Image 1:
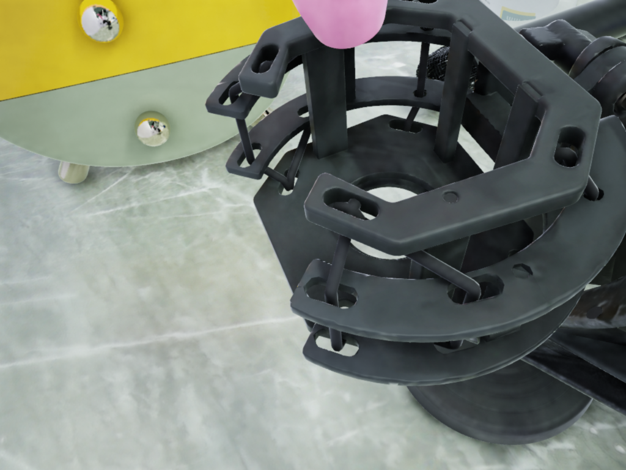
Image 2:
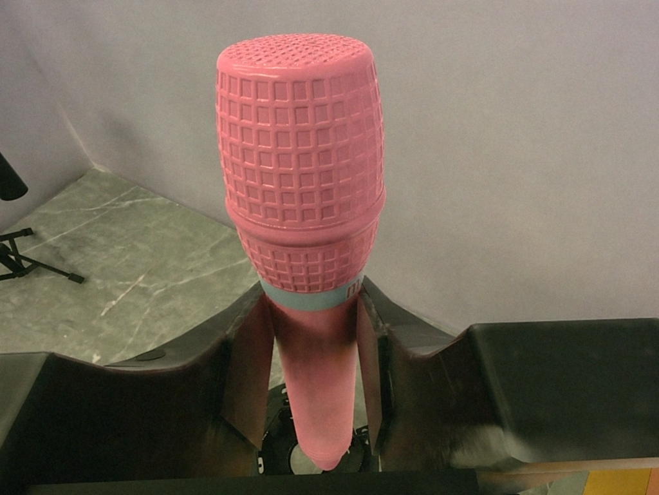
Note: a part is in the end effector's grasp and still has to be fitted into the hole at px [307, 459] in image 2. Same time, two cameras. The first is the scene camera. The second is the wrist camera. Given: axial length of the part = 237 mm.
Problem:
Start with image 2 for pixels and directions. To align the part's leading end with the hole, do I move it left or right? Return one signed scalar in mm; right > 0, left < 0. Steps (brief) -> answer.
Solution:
Lower end at (326, 457), hole at (307, 459)
Gap along the axis ≈ 52.4 mm
Pushed straight in, it lands at (327, 466)
Its miss has a component of 20.3 px right
Scale that way ≈ 1.3 px/mm
Offset = 20.3 / 1.3 = 15.6 mm
So: -15.6
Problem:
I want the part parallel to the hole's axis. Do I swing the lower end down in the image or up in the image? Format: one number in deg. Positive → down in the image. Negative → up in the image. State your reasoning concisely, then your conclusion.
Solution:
Lower end at (326, 457)
50 mm back along its center line: (323, 422)
If it were straight, that would be at (325, 444)
The difference has a component of 22.7 px up in the image
At about 2.03 px/mm, that's 22.7 / 2.03 = 11.2 mm
Its top leans asin(11.2 / 50) = 13° that way, so its lower end points down in the image
So: -13
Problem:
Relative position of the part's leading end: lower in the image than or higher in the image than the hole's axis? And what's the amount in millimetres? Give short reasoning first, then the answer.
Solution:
Lower end at (326, 457), hole at (307, 459)
Gap along the axis ≈ 52.4 mm
Pushed straight in, it lands at (327, 466)
Its miss has a component of 7.1 px down in the image
Scale that way ≈ 1.51 px/mm
Offset = 7.1 / 1.51 = 4.7 mm
So: lower, 4.7 mm
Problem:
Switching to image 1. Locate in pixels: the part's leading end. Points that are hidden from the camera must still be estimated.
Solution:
(348, 23)
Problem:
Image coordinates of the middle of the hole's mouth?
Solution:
(390, 212)
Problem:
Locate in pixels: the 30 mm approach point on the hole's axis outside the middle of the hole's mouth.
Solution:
(393, 136)
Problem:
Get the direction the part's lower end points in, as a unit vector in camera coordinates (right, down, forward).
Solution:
[0.23, 0.41, 0.88]
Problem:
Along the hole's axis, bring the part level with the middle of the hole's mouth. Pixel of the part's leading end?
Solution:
(357, 179)
